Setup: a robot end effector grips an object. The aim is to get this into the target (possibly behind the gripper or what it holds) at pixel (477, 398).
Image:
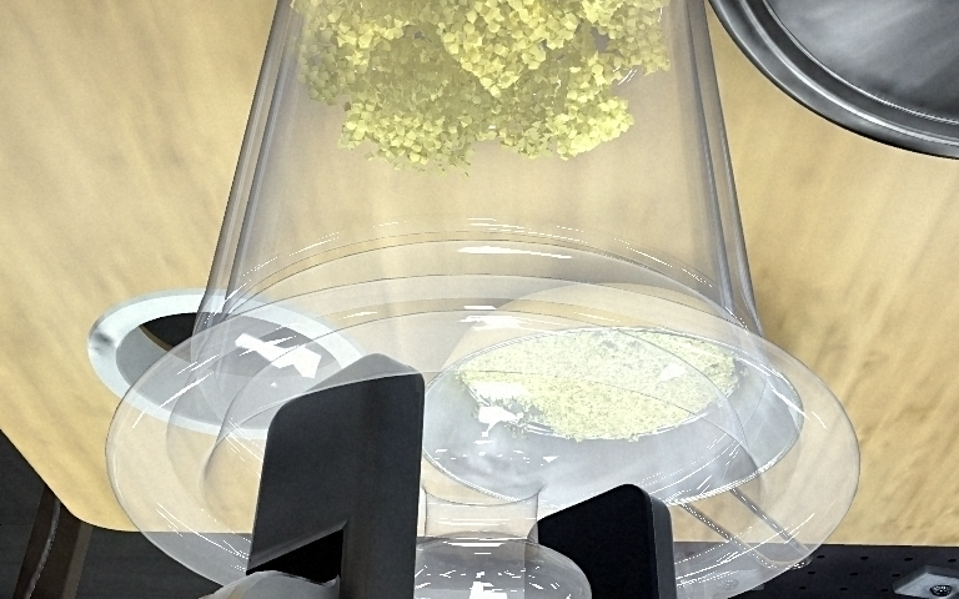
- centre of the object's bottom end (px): (482, 409)
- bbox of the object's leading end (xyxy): [197, 231, 771, 524]
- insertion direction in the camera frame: [0.03, -0.82, 0.57]
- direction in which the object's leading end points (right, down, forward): [0.01, -0.81, 0.58]
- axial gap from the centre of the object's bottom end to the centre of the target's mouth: 11.5 mm
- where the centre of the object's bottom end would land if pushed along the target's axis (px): (485, 336)
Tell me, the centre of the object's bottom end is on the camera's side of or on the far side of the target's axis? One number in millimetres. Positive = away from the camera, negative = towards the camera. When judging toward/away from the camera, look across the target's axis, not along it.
-17.5
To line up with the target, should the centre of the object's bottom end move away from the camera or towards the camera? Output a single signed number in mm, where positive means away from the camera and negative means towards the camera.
+17.5
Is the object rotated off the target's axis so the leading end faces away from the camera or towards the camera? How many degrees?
1° away
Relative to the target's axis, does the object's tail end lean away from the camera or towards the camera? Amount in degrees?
1° towards
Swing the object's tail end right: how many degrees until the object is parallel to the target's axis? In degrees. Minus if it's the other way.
-1
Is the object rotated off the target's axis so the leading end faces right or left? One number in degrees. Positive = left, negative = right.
+1
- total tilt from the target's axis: 1°
